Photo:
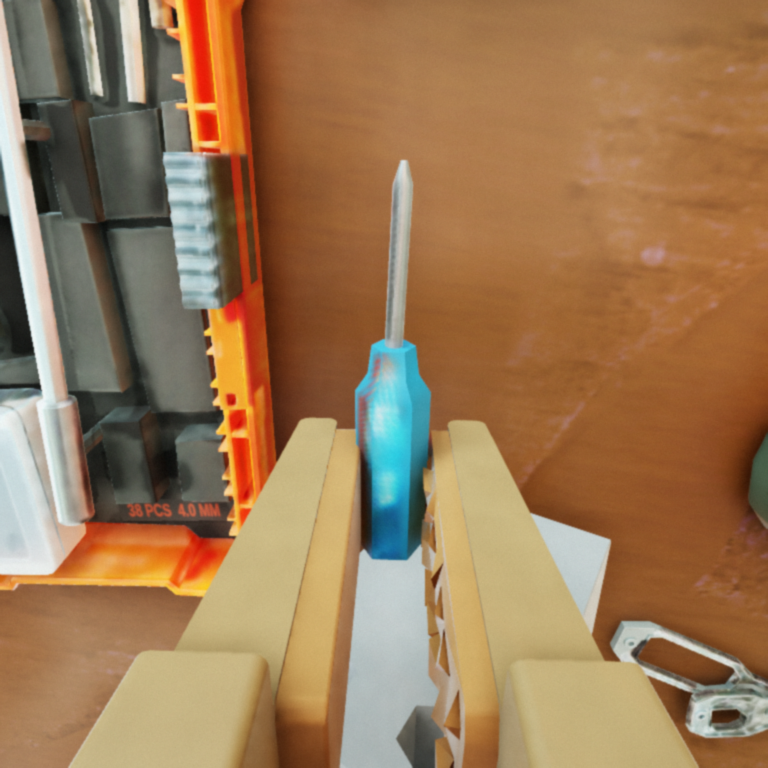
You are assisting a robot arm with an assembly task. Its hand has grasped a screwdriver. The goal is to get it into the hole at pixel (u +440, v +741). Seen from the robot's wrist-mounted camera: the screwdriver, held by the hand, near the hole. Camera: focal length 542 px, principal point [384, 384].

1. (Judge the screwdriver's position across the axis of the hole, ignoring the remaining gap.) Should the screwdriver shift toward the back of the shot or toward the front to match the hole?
Toward the front

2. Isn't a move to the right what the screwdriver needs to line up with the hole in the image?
Yes
